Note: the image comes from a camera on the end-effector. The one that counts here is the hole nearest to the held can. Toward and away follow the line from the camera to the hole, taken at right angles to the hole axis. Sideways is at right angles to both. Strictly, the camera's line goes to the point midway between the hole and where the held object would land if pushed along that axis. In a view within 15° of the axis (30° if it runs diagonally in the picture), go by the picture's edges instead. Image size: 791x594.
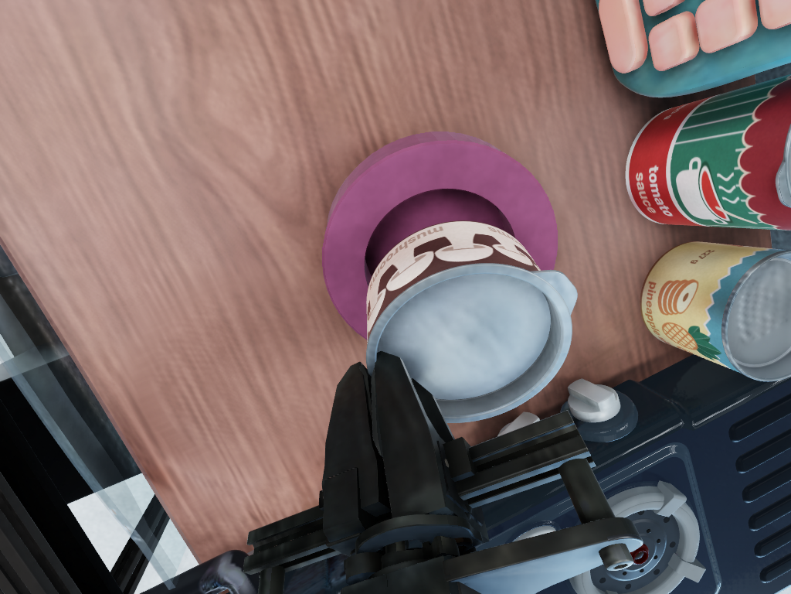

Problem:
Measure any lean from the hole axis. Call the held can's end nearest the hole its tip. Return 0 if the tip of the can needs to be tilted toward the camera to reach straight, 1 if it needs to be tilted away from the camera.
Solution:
1
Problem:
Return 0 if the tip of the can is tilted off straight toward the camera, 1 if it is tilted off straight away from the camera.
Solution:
0
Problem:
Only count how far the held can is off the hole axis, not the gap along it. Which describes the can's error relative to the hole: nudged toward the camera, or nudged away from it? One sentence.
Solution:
It's nudged away from the camera.
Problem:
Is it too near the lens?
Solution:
No
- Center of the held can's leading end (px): (451,299)
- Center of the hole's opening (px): (441,265)
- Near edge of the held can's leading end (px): (424,226)
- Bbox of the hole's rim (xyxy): [364, 188, 517, 328]
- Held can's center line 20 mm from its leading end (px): (462,331)
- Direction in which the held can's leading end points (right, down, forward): [-0.08, -0.56, 0.83]
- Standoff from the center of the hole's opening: 27.0 mm
